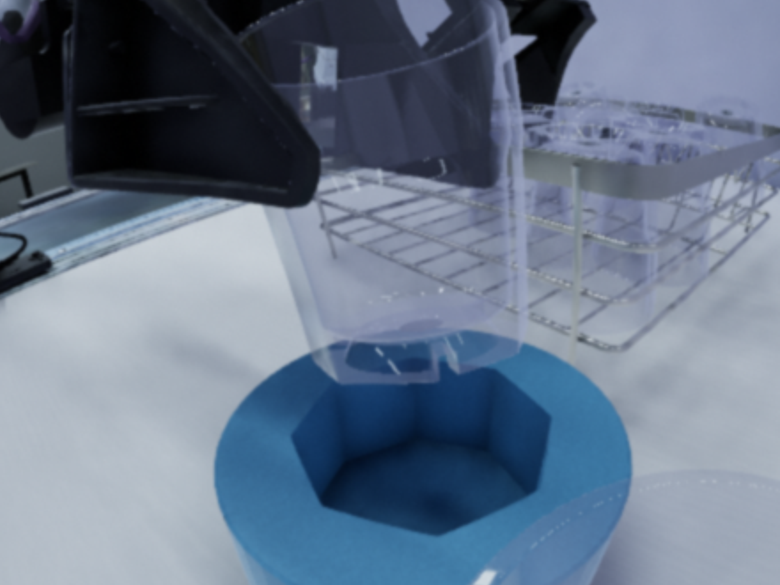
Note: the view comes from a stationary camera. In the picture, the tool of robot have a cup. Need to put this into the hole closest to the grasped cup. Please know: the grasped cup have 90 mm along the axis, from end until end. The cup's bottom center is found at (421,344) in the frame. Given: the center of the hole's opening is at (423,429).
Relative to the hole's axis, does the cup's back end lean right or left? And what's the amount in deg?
6.7° left

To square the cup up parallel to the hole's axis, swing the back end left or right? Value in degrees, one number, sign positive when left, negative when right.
-6.7

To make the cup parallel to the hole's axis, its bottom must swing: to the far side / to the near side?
Far side

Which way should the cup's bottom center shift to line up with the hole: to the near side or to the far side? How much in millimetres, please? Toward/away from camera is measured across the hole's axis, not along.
16 mm to the near side
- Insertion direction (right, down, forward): [0.14, 0.88, 0.45]
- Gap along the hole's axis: 19 mm
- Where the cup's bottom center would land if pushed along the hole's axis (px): (422,396)
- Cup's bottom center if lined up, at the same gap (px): (423,374)
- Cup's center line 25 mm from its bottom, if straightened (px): (418,265)
